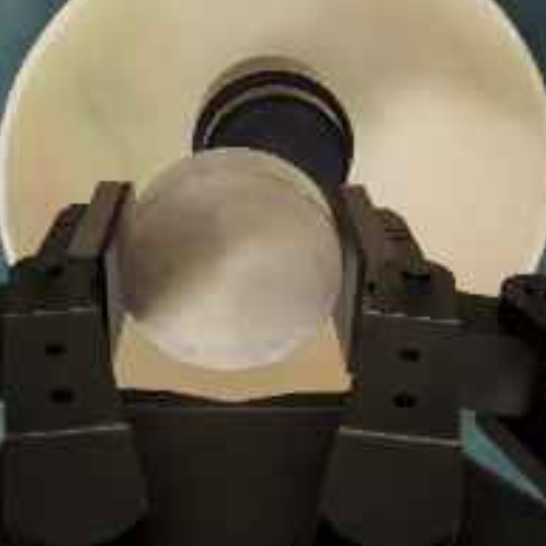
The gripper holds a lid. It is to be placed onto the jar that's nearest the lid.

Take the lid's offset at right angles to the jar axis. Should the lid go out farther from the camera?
No

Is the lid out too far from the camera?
Yes

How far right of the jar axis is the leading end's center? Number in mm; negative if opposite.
-10.8

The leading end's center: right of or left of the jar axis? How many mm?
left, 10.8 mm

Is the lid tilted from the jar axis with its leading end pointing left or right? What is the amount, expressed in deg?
0°

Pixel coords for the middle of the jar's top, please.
(276,169)

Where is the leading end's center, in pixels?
(231,246)

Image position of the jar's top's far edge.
(281,236)

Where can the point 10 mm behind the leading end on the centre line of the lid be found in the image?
(231,270)

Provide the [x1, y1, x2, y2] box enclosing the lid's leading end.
[126, 146, 336, 336]

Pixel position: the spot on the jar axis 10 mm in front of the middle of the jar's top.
(279,185)

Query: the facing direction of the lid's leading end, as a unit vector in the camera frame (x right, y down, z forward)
[0.06, -0.27, 0.96]

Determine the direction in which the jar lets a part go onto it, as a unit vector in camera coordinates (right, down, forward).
[0.05, -0.29, 0.96]

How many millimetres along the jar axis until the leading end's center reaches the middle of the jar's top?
34.2 mm

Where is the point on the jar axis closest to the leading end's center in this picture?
(287,233)

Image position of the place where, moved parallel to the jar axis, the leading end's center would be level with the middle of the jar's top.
(230,180)

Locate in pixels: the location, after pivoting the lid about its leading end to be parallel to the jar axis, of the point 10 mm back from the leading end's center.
(231,271)
